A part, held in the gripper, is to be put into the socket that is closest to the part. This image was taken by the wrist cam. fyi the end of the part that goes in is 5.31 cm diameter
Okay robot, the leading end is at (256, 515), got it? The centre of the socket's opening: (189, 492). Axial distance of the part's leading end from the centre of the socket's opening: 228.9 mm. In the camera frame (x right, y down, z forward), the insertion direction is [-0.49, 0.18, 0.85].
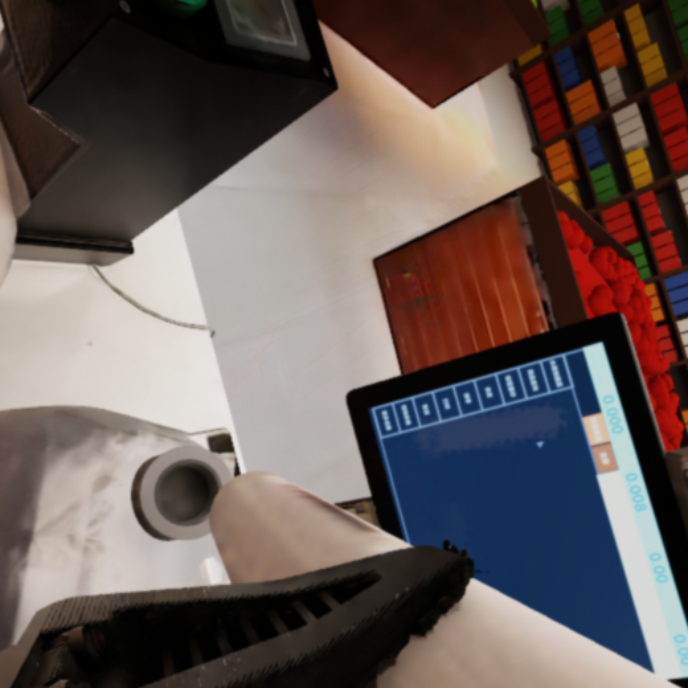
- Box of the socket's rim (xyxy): [158, 462, 218, 522]
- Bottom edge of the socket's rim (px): (187, 522)
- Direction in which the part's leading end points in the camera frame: [-0.33, 0.02, 0.94]
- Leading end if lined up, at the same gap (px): (275, 475)
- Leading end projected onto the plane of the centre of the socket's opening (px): (175, 517)

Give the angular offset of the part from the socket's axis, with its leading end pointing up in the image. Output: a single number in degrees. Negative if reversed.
10

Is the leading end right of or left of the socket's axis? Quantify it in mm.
Left, 11 mm

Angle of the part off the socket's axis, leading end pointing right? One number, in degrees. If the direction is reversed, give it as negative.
10

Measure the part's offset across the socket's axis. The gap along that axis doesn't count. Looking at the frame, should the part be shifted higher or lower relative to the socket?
Higher
